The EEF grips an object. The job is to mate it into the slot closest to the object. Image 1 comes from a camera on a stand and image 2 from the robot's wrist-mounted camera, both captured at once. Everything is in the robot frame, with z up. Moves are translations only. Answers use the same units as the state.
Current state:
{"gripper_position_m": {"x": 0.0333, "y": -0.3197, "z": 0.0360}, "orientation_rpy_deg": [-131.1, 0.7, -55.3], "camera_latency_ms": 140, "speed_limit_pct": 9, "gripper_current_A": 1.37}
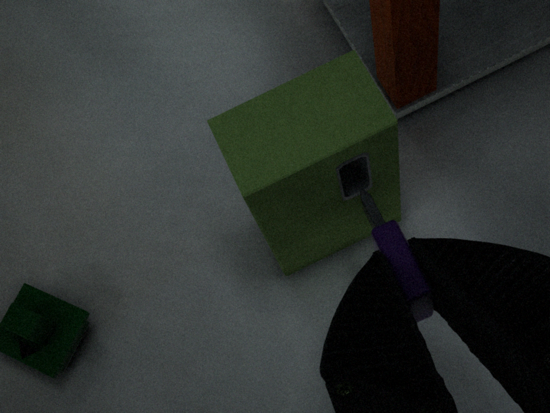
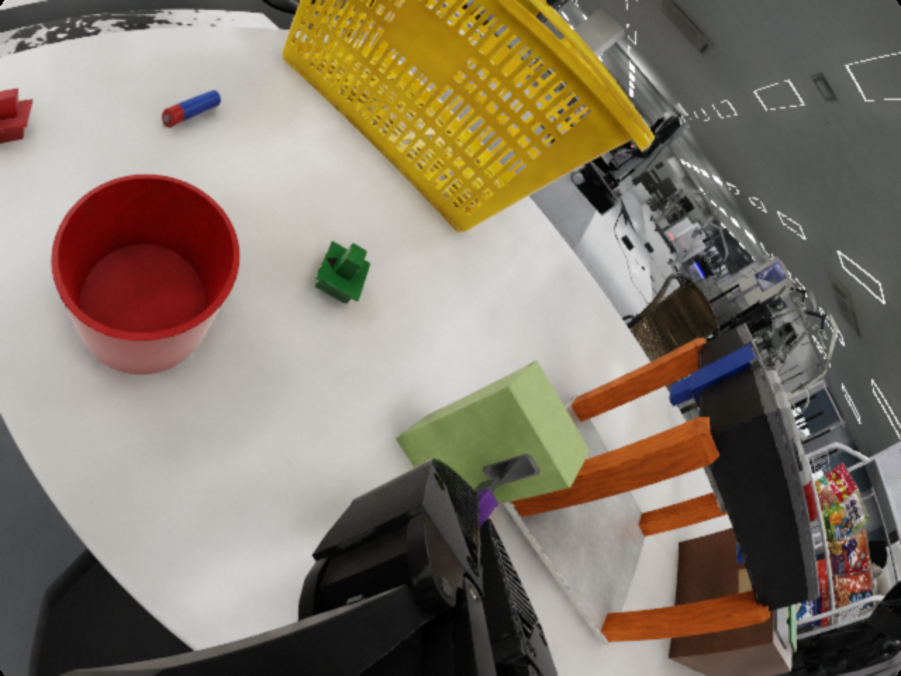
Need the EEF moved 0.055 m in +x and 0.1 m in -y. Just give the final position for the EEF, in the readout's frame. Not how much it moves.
{"x": 0.0883, "y": -0.4197, "z": 0.0360}
